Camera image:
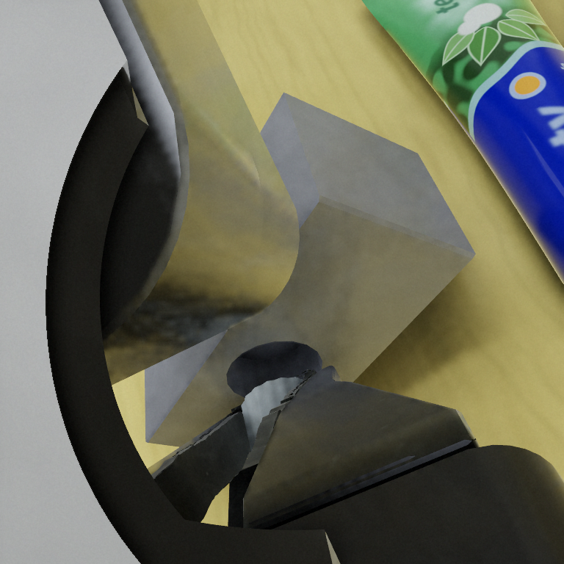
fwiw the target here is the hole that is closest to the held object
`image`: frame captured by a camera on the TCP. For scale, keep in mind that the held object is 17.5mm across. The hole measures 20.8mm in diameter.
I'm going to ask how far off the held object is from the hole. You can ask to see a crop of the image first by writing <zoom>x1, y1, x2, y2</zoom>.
<zoom>200, 290, 370, 460</zoom>
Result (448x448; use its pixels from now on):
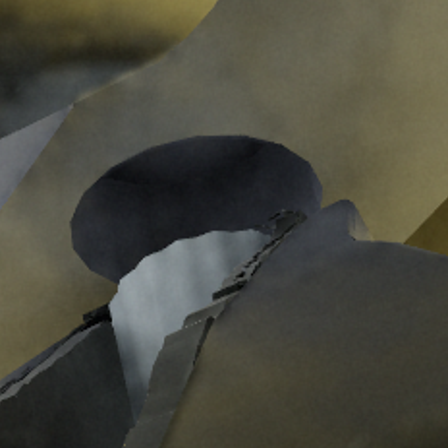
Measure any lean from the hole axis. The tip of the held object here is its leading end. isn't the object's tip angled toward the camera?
no
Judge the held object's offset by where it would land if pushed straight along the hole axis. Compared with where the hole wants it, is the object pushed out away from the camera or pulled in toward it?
Pushed out
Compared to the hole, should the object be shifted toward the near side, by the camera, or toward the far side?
Toward the near side, 5 mm.
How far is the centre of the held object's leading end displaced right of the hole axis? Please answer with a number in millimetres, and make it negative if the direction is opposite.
0
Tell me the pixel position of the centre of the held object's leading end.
[214, 295]
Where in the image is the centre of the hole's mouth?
[197, 217]
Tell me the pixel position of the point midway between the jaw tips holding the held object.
[236, 326]
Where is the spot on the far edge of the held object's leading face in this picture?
[226, 356]
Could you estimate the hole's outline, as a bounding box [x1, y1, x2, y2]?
[71, 135, 321, 291]
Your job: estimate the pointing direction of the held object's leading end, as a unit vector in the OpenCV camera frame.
[-0.17, -0.66, 0.73]
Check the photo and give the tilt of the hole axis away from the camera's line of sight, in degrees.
54°
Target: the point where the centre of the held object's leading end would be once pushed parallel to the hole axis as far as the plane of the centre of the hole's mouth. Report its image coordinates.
[205, 249]
